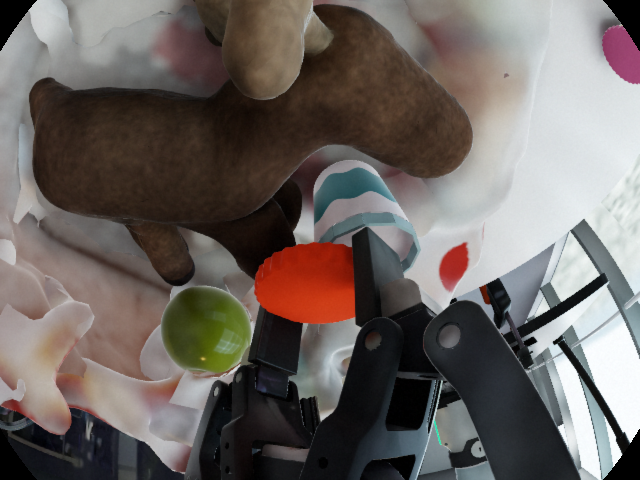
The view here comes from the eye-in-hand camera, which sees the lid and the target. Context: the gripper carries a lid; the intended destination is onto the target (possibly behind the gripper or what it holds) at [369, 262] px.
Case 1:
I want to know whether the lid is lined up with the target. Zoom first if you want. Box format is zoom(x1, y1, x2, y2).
zoom(70, 90, 440, 460)
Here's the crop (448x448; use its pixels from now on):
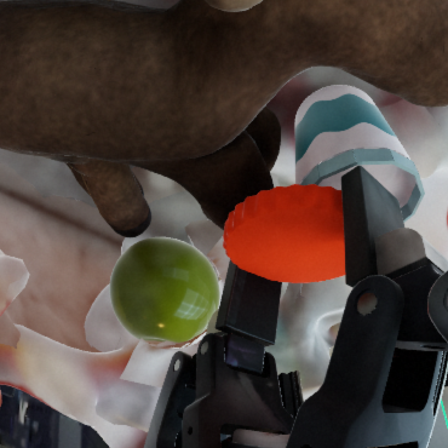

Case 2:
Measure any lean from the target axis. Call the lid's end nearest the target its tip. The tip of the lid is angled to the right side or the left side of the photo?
It is angled to the right side.

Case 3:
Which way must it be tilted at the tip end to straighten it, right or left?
left

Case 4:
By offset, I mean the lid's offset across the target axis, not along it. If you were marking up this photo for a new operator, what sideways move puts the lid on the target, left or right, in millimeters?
Right, 22.0 mm

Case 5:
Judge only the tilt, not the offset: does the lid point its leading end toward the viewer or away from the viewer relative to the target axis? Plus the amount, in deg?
0°
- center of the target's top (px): [362, 208]
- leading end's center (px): [301, 233]
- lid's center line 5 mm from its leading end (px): [302, 245]
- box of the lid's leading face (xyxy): [225, 182, 377, 266]
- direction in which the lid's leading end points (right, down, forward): [-0.03, -0.74, 0.67]
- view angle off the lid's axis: 58°
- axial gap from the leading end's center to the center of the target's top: 4.4 mm
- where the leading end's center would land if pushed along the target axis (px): [300, 222]
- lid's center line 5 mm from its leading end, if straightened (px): [303, 245]
